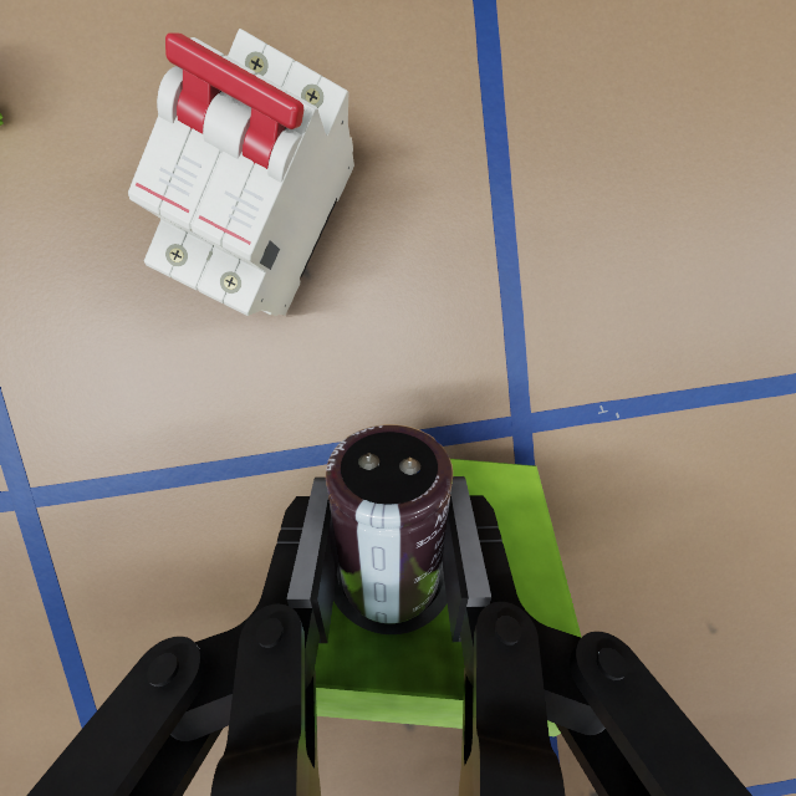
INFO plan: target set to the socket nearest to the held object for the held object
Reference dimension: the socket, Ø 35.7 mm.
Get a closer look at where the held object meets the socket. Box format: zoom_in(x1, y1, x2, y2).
zoom_in(210, 440, 530, 760)
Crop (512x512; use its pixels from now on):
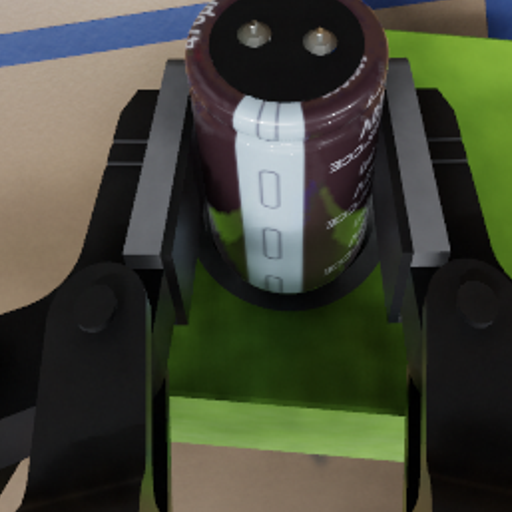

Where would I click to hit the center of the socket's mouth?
[289, 195]

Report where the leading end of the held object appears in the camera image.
[289, 214]

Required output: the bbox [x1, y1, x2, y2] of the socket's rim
[202, 118, 375, 289]

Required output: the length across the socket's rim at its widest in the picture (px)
175

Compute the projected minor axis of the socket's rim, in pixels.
170

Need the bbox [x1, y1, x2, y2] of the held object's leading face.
[211, 146, 365, 296]

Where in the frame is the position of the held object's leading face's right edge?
[366, 221]

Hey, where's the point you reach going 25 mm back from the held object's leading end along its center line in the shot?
[288, 139]

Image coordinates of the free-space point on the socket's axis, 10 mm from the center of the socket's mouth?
[292, 171]

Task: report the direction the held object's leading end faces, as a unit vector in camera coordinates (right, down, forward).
[-0.01, 0.80, 0.60]

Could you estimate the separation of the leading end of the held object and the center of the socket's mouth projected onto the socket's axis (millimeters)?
1.7

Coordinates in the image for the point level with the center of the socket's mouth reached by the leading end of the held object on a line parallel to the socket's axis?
[288, 217]

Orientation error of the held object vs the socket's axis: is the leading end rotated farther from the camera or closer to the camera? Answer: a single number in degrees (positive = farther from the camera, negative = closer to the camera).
-4

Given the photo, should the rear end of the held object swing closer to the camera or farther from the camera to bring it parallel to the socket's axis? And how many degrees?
4 degrees closer

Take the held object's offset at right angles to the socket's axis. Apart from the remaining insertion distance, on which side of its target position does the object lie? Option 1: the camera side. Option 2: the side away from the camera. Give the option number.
1

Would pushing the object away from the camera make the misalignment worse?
No

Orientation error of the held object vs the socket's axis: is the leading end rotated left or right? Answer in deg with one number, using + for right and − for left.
+4

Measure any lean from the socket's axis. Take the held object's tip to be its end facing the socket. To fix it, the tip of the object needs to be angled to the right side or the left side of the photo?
It needs to be angled to the left side.
